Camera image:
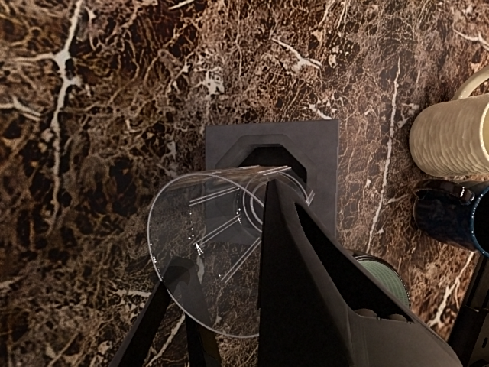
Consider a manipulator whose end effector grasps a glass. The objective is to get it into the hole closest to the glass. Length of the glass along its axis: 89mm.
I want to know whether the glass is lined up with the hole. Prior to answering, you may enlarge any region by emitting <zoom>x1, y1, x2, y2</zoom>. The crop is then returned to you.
<zoom>170, 80, 400, 310</zoom>
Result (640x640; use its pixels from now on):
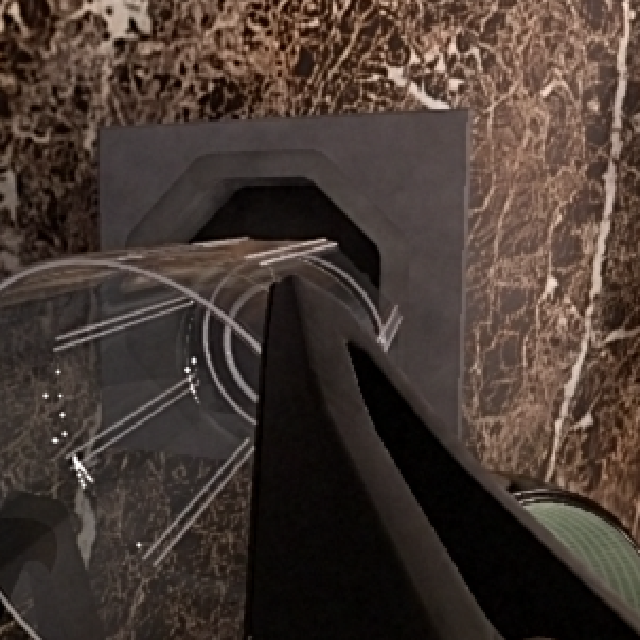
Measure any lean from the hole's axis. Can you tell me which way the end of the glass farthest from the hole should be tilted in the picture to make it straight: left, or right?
Right
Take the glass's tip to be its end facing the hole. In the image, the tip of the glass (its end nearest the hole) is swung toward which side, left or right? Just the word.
right
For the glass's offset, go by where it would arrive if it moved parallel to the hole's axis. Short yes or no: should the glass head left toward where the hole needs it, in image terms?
Yes
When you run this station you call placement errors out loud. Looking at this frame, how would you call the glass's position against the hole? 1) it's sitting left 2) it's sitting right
2
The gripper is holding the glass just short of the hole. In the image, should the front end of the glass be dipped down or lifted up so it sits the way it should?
down
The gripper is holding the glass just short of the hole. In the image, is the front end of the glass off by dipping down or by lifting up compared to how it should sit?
up
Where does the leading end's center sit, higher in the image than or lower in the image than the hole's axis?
Lower
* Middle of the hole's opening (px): [257, 298]
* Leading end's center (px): [290, 347]
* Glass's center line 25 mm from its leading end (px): [256, 375]
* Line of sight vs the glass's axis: 27°
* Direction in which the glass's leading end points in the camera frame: [0.45, -0.21, 0.87]
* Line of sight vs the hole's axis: 15°
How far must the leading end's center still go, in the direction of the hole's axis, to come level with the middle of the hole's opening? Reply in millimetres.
Can't tell exactly when looking along the axis: about 0 to 21 mm. A look from the side would help.
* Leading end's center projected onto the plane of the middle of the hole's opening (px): [295, 342]
